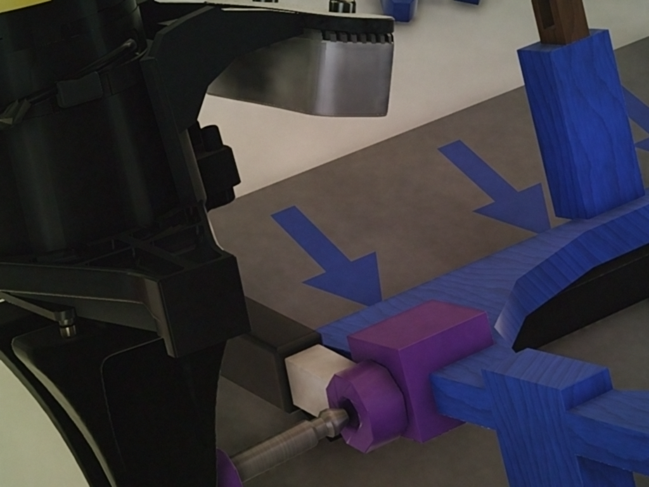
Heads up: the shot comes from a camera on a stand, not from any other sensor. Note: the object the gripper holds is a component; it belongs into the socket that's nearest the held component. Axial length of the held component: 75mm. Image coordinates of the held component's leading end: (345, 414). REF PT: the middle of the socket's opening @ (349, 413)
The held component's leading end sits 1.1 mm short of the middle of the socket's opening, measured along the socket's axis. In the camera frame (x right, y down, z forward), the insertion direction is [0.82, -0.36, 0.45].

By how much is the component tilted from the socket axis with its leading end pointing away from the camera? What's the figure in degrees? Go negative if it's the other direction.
-6

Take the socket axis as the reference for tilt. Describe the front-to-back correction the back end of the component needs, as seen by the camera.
Leaning toward the camera

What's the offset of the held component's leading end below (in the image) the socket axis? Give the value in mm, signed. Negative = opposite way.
0

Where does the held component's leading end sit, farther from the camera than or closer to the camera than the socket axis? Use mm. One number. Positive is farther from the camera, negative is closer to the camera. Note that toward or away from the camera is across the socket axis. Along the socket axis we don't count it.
0
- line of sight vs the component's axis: 71°
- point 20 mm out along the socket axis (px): (289, 442)
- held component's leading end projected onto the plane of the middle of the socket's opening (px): (349, 413)
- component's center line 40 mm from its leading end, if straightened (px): (225, 473)
